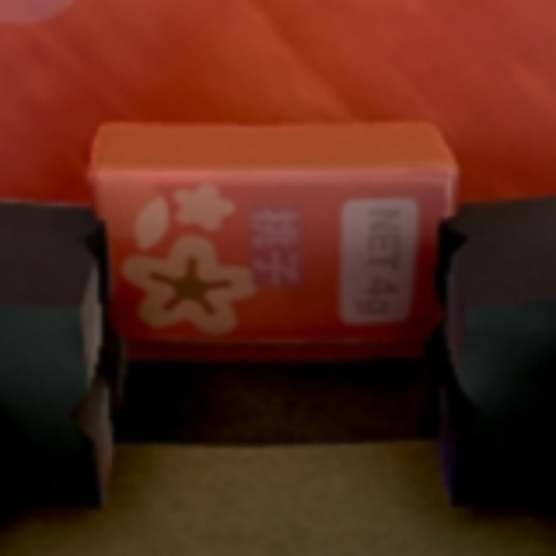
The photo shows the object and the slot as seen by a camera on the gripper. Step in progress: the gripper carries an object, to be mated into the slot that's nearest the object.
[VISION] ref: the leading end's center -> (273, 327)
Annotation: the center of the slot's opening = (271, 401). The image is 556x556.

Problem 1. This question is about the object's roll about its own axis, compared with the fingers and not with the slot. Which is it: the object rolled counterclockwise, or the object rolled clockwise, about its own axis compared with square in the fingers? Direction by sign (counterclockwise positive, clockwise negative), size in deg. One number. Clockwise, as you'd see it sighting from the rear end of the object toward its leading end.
0
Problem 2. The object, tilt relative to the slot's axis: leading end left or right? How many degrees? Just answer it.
0°
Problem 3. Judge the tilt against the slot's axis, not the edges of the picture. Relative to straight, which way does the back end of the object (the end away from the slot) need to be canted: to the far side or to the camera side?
Far side
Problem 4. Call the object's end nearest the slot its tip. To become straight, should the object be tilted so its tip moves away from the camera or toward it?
It should be tilted so its tip moves toward the camera.
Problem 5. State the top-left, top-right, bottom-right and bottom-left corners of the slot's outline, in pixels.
(91, 358), (450, 354), (471, 436), (73, 441)
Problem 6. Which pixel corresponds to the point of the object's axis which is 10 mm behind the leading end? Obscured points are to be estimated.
(272, 229)
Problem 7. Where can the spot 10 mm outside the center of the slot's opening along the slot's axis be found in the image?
(269, 305)
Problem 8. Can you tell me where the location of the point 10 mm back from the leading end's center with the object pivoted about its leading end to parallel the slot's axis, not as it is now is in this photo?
(271, 222)
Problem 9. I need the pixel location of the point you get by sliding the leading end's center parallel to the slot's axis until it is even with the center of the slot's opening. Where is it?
(274, 400)
